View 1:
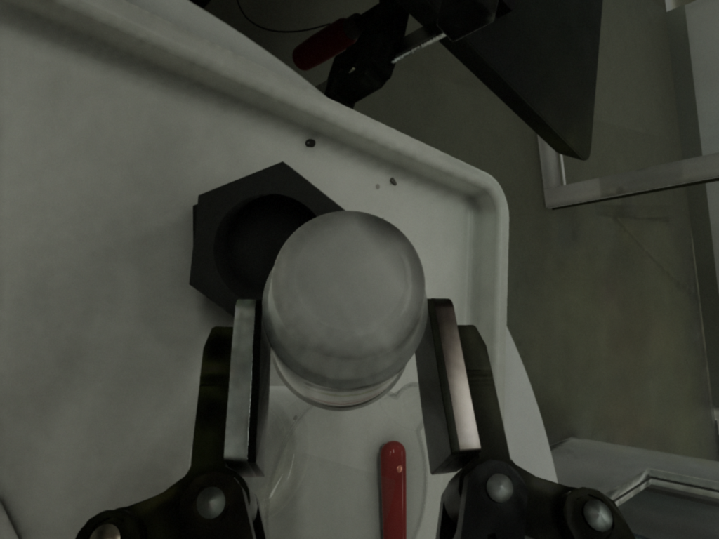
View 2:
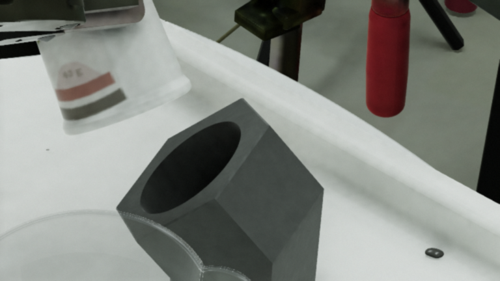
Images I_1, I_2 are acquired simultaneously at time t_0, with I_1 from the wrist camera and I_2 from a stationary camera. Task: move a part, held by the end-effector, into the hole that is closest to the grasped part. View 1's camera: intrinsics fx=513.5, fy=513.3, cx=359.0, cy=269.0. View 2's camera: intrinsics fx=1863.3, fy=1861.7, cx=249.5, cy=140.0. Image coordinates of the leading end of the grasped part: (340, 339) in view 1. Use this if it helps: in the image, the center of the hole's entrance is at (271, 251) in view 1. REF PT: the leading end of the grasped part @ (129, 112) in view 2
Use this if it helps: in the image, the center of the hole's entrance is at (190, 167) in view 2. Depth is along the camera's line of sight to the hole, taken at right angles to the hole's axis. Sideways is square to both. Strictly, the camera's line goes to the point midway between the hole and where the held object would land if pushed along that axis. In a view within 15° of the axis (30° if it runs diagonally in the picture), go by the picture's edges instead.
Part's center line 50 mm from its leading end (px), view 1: (346, 301)
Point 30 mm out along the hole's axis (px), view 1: (260, 260)
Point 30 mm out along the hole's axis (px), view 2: (137, 107)
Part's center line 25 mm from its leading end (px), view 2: (102, 41)
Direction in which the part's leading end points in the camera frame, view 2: [0.35, 0.93, 0.12]
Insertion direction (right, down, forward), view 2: [0.60, 0.69, 0.39]
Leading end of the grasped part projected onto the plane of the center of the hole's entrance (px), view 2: (210, 203)
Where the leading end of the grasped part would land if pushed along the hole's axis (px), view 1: (339, 309)
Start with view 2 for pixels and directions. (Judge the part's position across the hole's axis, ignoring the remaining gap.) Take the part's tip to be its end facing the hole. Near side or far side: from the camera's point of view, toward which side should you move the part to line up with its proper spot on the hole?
Far side
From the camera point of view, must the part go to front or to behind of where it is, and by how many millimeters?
To behind, 36 mm
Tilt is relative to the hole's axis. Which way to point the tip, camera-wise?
Away from the camera.
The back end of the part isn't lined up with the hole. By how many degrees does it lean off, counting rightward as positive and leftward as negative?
+21°
